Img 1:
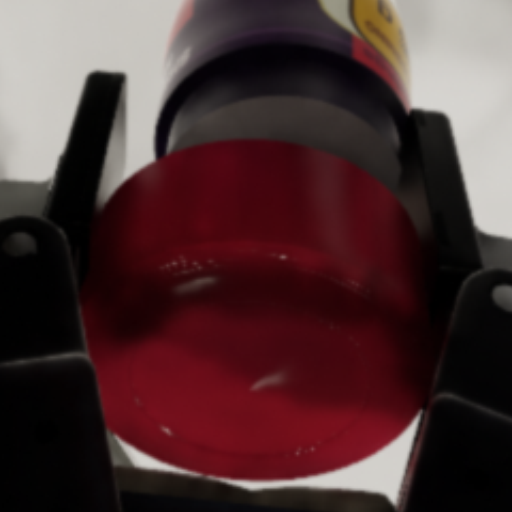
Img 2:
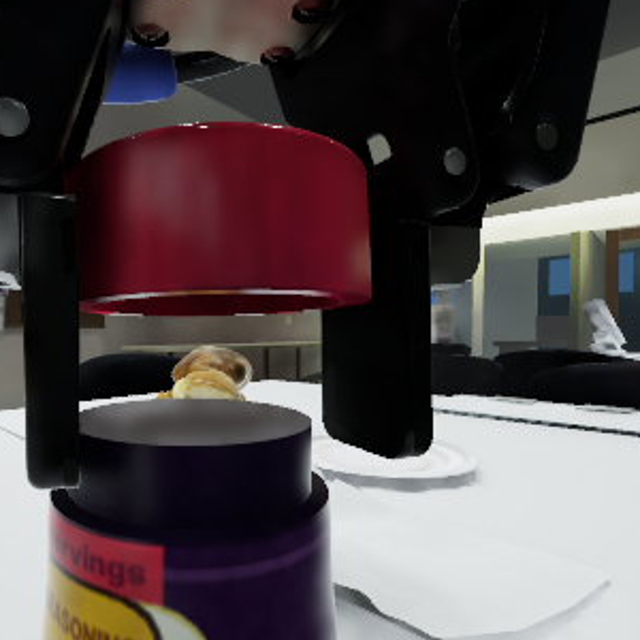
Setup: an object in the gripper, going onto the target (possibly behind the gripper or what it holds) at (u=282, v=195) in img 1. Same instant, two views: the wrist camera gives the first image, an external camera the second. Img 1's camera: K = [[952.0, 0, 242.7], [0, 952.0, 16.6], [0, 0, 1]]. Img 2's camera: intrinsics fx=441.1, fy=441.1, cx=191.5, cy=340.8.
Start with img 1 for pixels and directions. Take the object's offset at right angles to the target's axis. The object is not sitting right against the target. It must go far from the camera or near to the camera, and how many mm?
Far from the camera, by 2.6 mm.

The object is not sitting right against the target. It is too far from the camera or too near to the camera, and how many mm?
Too near to the camera, by 2.6 mm.

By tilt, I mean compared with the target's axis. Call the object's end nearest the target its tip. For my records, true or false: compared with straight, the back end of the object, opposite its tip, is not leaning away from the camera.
False

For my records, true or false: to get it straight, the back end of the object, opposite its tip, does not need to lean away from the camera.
True
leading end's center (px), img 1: (255, 264)
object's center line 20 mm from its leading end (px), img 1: (249, 375)
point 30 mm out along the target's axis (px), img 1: (278, 334)
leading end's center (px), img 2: (215, 307)
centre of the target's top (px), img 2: (189, 415)
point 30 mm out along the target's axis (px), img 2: (189, 246)
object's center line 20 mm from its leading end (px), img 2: (213, 193)
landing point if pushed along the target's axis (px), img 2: (215, 416)
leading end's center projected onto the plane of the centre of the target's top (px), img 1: (260, 182)

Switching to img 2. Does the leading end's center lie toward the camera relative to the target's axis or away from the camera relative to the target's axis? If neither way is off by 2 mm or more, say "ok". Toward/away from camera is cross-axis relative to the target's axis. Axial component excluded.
ok

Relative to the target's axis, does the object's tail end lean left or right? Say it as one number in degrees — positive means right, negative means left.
-1.0
